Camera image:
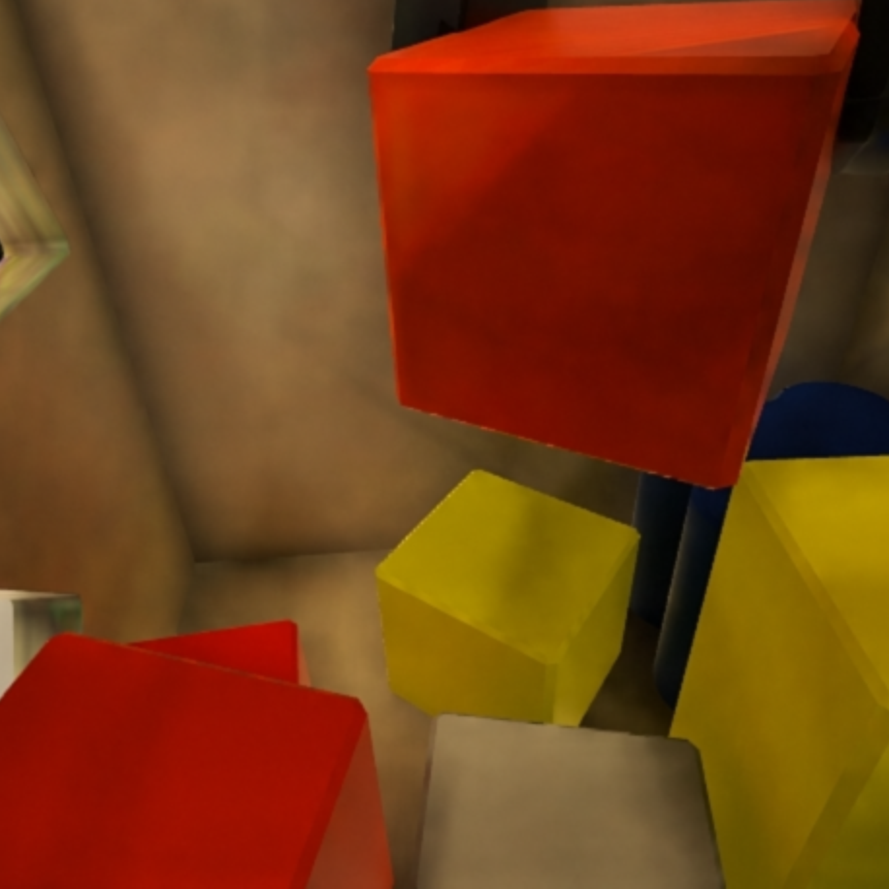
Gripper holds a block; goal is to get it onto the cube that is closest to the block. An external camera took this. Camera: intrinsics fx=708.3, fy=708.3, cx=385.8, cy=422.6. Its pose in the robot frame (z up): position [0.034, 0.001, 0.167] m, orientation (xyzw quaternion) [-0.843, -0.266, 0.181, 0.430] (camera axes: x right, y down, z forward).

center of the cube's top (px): (508, 548)
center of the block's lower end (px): (598, 367)
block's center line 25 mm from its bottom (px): (627, 76)
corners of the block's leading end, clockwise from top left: (391, 409), (517, 287), (788, 330), (732, 501)
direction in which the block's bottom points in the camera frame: [0.08, 0.82, 0.56]
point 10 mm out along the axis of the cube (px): (509, 496)
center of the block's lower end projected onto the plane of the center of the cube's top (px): (569, 641)
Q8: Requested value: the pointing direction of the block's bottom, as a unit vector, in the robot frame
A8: [0.00, 0.00, -1.00]
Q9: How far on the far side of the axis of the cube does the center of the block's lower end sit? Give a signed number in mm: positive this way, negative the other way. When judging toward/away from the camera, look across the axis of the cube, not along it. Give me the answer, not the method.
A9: -15
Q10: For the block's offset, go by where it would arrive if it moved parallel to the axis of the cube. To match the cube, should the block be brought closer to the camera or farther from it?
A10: Farther
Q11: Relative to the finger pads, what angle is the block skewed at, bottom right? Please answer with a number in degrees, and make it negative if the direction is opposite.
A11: 0
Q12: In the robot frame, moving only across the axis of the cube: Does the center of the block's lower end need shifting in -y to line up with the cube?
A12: no
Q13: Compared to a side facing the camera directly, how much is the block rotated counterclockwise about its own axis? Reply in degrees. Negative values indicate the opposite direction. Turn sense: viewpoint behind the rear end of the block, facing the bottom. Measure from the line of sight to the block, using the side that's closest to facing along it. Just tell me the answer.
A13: -15
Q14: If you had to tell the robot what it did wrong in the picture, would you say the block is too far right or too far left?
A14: I'd say it's too far right.
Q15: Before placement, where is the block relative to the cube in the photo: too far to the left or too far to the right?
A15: It's too far to the right.
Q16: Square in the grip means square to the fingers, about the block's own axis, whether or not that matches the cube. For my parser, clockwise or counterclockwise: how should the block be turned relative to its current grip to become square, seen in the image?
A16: counterclockwise
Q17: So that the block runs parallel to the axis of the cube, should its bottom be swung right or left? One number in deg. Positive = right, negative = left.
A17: 0
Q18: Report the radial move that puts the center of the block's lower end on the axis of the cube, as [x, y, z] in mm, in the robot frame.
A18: [-14.3, 10.1, 0.0]
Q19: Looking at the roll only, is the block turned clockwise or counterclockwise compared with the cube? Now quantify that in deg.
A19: counterclockwise, 6°
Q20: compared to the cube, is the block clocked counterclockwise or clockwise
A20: counterclockwise
